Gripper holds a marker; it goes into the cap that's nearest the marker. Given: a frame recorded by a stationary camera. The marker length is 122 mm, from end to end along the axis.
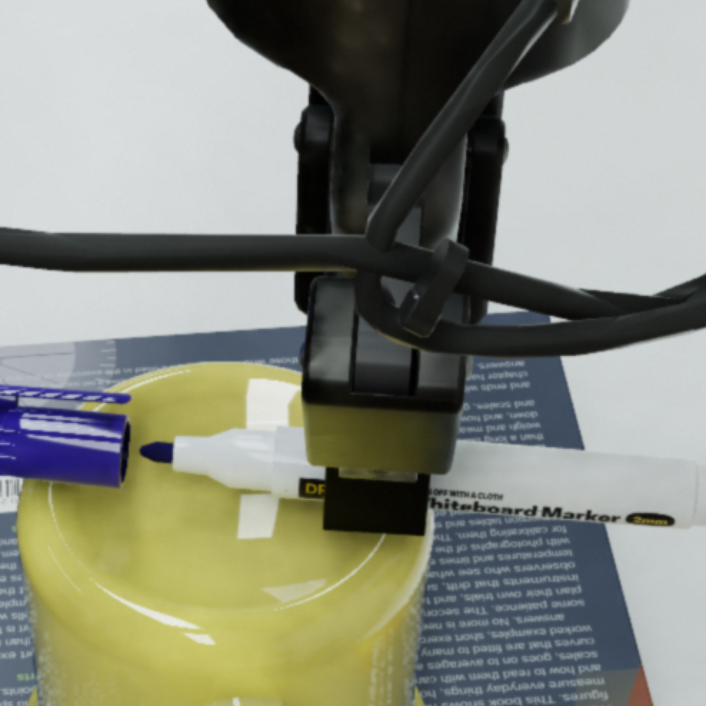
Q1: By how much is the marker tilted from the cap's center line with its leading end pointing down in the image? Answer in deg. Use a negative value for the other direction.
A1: 1

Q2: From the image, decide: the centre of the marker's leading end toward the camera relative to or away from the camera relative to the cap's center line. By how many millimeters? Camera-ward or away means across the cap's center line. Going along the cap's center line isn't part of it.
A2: Can't tell exactly from this view: probably between 1.0 mm toward and 10.0 mm away. I'd look again from closer, or from another side.

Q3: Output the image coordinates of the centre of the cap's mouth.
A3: [125, 452]

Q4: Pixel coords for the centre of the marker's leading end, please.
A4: [139, 450]

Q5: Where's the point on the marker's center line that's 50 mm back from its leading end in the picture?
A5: [377, 469]

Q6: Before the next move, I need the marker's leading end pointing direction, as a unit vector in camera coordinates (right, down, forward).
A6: [-0.99, -0.08, 0.06]

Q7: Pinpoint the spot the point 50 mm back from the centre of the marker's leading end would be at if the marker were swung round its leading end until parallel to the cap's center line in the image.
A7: [376, 473]

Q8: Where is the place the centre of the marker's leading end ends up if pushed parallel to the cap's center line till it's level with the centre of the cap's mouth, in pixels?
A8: [126, 449]

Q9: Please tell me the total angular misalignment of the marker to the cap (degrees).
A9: 1 degree
